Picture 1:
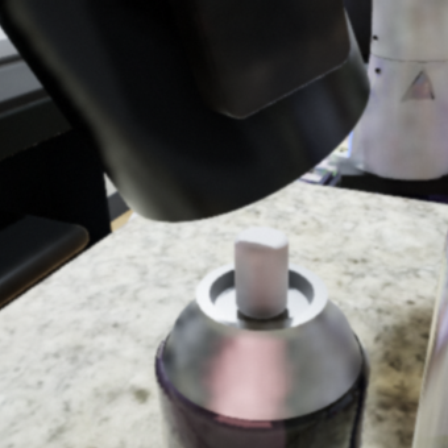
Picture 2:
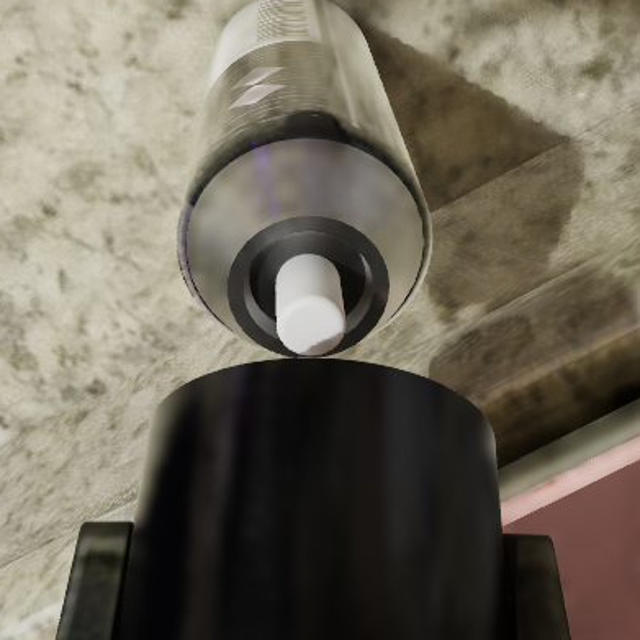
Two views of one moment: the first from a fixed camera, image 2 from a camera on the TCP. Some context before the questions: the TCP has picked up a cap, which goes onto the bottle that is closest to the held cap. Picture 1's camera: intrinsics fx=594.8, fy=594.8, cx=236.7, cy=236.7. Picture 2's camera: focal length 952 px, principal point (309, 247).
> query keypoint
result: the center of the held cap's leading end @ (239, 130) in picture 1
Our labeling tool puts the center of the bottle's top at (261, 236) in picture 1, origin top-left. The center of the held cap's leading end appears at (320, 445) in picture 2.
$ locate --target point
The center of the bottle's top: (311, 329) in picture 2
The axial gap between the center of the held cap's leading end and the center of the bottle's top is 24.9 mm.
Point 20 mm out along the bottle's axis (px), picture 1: (261, 148)
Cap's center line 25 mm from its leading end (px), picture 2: (314, 616)
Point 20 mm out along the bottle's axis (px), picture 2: (317, 397)
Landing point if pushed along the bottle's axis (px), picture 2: (313, 355)
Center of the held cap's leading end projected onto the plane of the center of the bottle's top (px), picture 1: (242, 244)

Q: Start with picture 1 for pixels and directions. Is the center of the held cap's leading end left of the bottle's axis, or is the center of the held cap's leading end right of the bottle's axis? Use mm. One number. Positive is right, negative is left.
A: -4.2

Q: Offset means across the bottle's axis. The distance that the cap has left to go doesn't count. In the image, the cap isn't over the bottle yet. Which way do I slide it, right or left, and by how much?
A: Right, 4.2 mm

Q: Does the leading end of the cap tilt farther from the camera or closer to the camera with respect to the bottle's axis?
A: Farther

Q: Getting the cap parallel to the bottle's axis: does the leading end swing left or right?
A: Left

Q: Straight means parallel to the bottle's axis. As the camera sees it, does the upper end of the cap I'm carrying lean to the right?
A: No

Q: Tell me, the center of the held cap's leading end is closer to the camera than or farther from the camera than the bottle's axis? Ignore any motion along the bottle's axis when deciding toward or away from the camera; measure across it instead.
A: Closer

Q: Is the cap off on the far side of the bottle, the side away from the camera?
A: No
